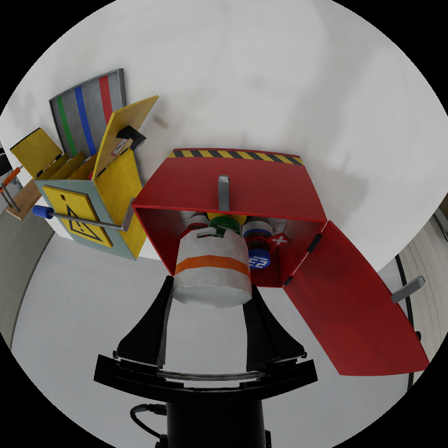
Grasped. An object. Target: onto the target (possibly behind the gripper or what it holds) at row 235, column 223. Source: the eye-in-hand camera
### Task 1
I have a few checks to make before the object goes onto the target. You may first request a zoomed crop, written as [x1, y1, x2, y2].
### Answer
[170, 210, 280, 320]
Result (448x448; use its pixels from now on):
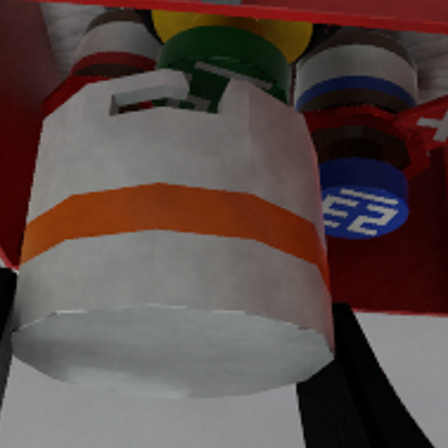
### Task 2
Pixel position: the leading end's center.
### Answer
(177, 158)
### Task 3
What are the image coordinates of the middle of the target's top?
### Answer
(218, 103)
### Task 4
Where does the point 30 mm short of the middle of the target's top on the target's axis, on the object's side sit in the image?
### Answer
(199, 215)
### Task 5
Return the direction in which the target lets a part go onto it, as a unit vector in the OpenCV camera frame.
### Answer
[0.13, -0.74, 0.66]
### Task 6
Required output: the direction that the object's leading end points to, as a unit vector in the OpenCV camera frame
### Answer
[-0.01, -0.75, 0.66]
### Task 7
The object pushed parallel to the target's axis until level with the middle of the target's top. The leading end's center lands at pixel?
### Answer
(186, 110)
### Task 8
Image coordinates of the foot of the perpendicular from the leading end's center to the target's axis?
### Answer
(210, 152)
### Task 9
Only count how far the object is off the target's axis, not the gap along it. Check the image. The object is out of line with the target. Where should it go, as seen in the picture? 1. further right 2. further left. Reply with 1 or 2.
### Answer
1
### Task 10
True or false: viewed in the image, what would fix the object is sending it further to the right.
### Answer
True
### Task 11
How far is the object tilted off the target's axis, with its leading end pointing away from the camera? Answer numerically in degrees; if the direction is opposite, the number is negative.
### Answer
+1
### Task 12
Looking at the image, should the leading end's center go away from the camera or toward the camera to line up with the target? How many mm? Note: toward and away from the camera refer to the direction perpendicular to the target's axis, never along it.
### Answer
toward, 5.0 mm
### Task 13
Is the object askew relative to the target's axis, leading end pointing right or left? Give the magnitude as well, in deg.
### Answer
left, 8 degrees
